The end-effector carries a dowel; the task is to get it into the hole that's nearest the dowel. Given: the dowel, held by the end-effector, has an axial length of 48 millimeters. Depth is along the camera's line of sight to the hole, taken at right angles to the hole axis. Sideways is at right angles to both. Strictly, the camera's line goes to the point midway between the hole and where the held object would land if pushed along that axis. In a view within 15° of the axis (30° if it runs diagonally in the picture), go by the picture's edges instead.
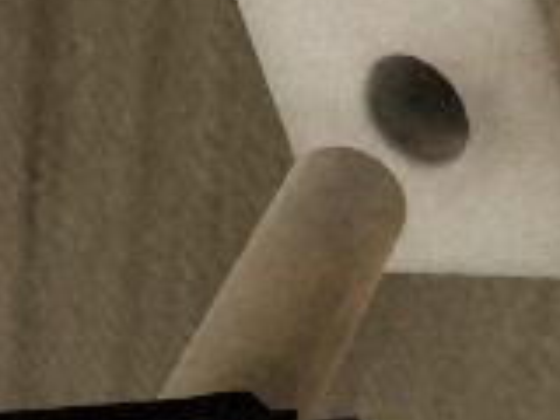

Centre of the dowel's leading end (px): (347, 197)
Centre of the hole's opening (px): (414, 112)
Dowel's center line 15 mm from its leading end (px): (286, 315)
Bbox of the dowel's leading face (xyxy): [287, 142, 408, 250]
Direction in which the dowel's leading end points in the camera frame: [0.25, -0.59, 0.77]
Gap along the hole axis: 10.6 mm
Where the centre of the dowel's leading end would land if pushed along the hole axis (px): (428, 129)
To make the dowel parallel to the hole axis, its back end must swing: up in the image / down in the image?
Up
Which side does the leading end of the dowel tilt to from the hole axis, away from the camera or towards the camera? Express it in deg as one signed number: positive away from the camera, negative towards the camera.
15
